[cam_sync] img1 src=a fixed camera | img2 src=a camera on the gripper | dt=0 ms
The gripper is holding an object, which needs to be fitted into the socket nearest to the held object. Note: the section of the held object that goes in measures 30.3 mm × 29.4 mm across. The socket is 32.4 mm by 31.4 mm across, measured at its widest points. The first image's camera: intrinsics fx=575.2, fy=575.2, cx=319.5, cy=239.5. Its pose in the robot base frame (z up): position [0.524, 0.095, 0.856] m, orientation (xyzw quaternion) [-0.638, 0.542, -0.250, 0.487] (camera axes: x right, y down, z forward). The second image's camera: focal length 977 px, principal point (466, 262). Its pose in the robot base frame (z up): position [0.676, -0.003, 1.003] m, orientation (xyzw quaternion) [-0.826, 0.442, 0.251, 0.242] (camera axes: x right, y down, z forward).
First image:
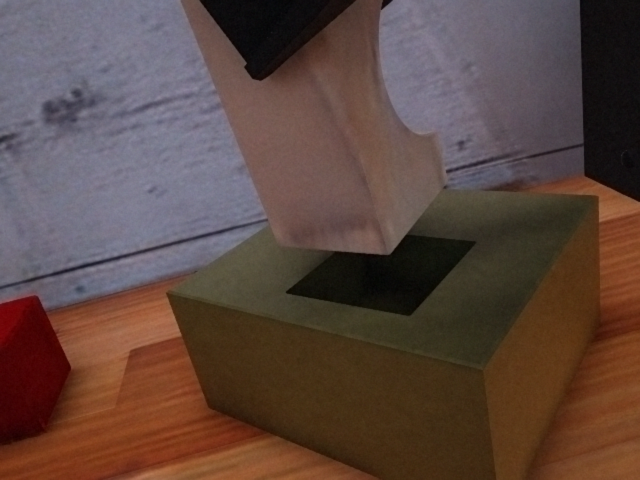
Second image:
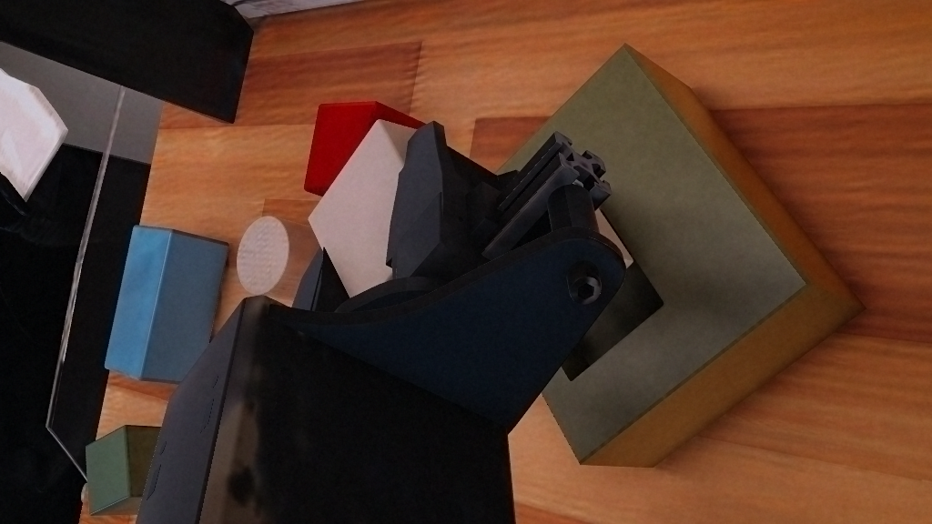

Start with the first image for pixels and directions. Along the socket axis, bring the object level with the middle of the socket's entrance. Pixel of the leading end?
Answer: (371, 253)
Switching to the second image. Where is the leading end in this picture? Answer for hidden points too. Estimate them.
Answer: (566, 258)
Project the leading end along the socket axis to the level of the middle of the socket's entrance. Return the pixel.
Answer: (588, 265)
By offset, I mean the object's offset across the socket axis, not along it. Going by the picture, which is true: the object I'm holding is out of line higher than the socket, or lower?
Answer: higher
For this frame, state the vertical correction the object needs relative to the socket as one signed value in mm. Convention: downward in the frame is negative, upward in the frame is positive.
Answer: -7.5 mm
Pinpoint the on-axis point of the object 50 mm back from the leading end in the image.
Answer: (411, 232)
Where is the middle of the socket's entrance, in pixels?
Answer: (585, 295)
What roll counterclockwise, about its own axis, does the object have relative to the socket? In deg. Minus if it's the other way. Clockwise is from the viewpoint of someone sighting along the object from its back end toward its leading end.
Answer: 1
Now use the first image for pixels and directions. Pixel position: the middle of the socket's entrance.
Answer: (381, 267)
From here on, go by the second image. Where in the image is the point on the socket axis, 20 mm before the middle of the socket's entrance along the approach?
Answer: (539, 282)
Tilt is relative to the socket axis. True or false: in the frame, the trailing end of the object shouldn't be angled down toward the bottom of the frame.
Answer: True
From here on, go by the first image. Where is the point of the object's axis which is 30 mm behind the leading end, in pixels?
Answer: (324, 91)
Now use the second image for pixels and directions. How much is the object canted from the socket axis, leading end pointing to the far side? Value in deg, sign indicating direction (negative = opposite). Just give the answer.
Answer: -6
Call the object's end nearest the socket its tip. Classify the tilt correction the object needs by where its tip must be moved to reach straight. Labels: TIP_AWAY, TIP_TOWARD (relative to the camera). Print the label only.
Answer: TIP_AWAY
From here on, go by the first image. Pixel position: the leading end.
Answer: (364, 215)
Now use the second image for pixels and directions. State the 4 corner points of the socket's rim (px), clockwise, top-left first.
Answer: (514, 287), (601, 208), (664, 304), (568, 383)
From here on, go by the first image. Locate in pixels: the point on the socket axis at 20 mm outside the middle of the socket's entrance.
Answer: (365, 184)
